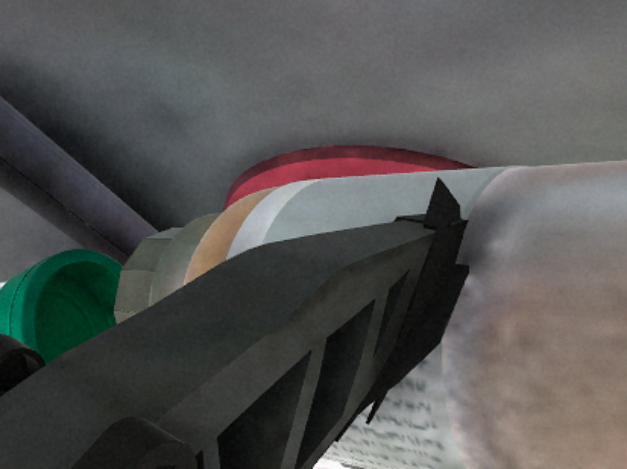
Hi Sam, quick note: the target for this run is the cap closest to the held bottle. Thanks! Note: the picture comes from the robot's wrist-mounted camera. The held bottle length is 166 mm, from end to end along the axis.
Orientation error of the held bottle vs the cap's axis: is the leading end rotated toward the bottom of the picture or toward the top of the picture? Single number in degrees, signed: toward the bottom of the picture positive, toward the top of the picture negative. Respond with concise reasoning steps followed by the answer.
Leading end at [174, 303]
50 mm back along its center line: [351, 318]
If it were straight, that would be at [351, 250]
The difference has a component of 64.4 px toward the bottom of the picture
At about 5.25 px/mm, that's 64.4 / 5.25 = 12.3 mm
Its tail end leans asin(12.3 / 50) = 14° that way, so its leading end points toward the top of the picture
Answer: -14
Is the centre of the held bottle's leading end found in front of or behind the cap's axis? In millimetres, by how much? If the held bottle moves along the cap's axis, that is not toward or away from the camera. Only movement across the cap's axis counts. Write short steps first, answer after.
Leading end at [174, 303], cap at [94, 329]
Gap along the axis ≈ 23.0 mm
Pushed straight in, it lands at [111, 322]
Its miss has a component of 18.7 px away from the viewer
Scale that way ≈ 3.18 px/mm
Offset = 18.7 / 3.18 = 5.9 mm
Answer: behind, 5.9 mm
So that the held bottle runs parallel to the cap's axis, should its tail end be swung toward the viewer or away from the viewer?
away
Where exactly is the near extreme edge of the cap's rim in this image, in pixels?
[37, 346]
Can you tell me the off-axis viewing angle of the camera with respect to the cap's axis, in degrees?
39°
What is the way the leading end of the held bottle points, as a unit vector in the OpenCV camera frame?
[-0.73, -0.02, 0.68]
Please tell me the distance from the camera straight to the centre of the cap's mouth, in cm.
20.3 cm
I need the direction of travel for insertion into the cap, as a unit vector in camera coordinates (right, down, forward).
[-0.73, 0.24, 0.64]
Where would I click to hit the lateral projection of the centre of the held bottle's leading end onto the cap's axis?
[157, 310]
